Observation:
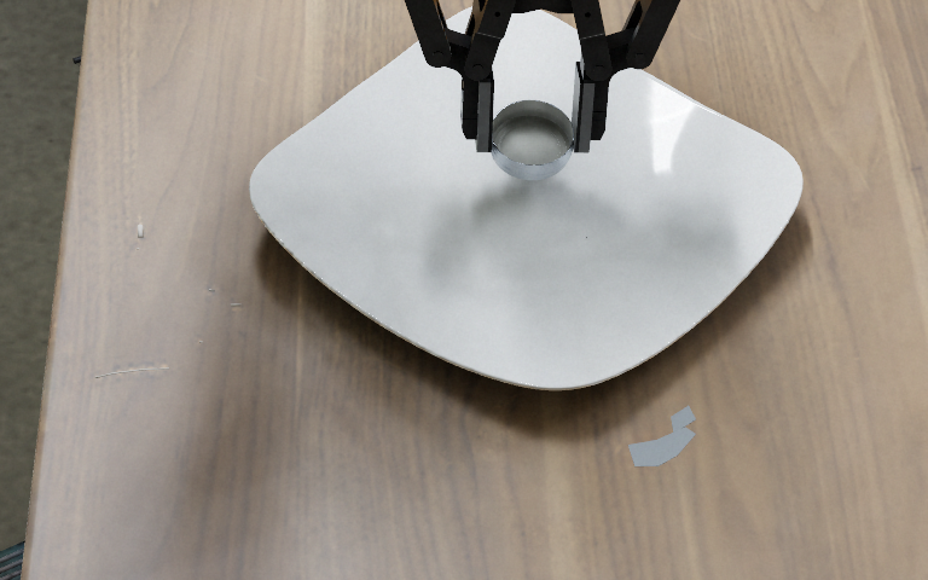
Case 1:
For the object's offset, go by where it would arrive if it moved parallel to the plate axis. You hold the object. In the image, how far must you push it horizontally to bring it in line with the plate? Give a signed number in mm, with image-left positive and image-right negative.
-1.4 mm

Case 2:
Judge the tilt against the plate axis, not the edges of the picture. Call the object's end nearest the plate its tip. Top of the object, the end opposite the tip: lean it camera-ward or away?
Away

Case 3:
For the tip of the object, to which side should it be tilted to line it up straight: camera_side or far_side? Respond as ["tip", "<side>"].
["tip", "camera_side"]

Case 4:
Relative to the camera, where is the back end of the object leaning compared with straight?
Toward the camera

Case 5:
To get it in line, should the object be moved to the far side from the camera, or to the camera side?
To the camera side, 20.9 mm.
